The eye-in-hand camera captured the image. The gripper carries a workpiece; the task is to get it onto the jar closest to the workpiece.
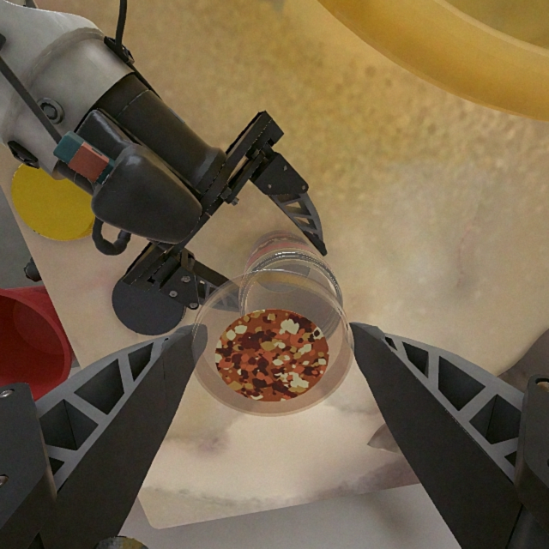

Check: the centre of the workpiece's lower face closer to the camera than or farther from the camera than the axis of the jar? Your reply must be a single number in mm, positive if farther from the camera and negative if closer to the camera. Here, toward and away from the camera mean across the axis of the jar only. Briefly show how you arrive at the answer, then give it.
Leading end at (271, 340), jar at (292, 310)
Gap along the axis ≈ 38.1 mm
Pushed straight on, it lands at (270, 306)
Its miss has a component of 7.4 px closer to the camera
Scale that way ≈ 1.65 px/mm
Offset = 7.4 / 1.65 = 4.5 mm
Answer: -4.5

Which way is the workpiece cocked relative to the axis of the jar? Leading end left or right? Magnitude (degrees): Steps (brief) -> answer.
Leading end at (271, 340)
10 mm back along its center line: (272, 355)
If it were straight, that would be at (272, 352)
The difference has a component of 0.5 px left
At about 2.54 px/mm, that's 0.5 / 2.54 = 0.2 mm
Its rear end leans asin(0.2 / 10) = 1° that way, so its leading end points right
Answer: Right, 1 deg

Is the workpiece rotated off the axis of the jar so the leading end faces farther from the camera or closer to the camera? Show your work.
If it were straight, the workpiece would be seen about 29° from end-on
It's seen about 36° from end-on
Its rear end leans 36 - 29 = 7° farther from the camera, so its leading end points closer to the camera
Answer: Closer

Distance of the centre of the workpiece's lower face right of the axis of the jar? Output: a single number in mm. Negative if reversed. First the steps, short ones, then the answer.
Leading end at (271, 340), jar at (292, 310)
Gap along the axis ≈ 38.1 mm
Pushed straight on, it lands at (270, 306)
Its miss has a component of 21.2 px left
Scale that way ≈ 1.77 px/mm
Offset = 21.2 / 1.77 = 12.0 mm
Answer: -12.0
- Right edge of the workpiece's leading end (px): (348, 329)
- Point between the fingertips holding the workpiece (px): (272, 346)
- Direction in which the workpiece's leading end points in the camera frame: [-0.03, -0.38, 0.92]
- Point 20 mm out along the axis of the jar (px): (296, 326)
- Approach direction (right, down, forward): [-0.03, -0.27, 0.96]
